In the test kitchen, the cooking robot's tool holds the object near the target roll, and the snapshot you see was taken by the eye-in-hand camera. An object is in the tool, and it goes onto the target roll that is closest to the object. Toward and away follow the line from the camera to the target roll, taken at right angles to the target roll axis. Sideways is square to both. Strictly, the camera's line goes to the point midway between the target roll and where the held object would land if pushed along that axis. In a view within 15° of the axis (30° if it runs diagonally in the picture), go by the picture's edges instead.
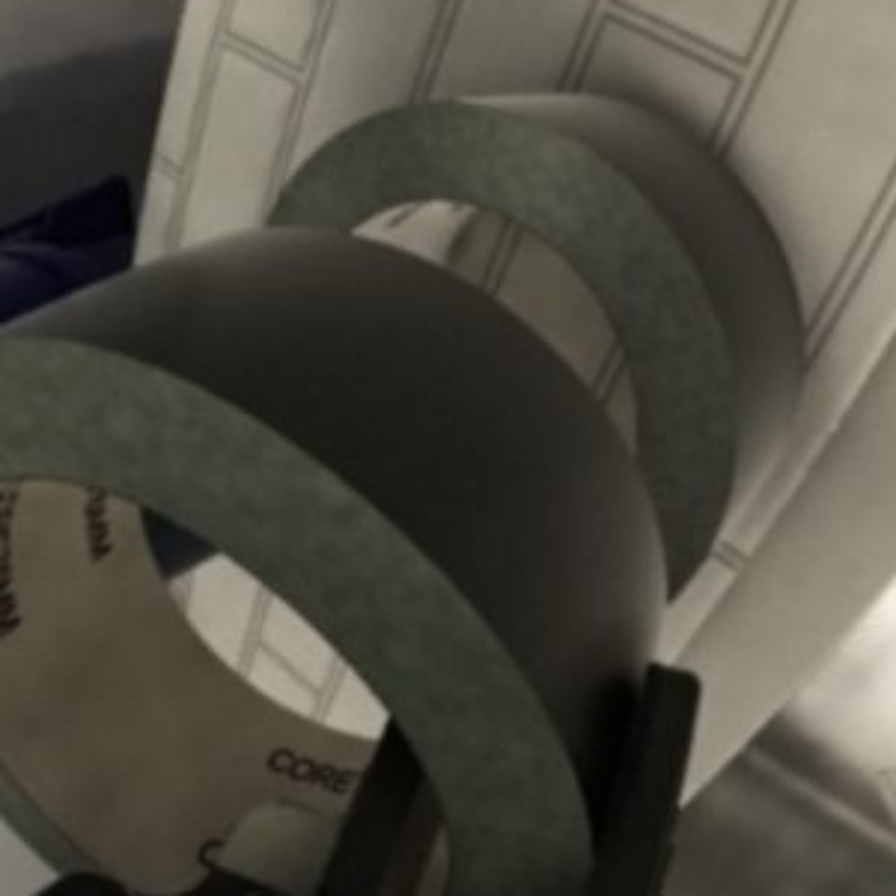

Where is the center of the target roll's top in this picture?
[449, 401]

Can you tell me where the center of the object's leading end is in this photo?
[330, 561]

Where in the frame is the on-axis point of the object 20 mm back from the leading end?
[269, 631]

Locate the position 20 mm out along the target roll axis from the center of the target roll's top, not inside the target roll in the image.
[386, 436]

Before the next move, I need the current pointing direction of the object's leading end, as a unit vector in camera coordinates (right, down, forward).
[0.34, -0.34, 0.87]

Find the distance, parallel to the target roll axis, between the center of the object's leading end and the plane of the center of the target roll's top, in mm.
41.5 mm

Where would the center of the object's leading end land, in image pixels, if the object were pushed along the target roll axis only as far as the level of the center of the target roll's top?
[470, 469]

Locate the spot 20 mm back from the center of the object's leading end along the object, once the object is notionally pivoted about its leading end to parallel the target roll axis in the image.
[242, 617]

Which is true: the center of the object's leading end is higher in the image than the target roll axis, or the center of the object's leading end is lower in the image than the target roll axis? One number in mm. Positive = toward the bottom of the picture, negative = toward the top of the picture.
13.3

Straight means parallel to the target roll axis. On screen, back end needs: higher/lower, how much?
Higher, 10°

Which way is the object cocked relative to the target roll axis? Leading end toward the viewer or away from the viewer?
away

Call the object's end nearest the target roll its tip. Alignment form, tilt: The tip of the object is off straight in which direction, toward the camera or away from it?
The tip is off straight by 10° away from the camera.
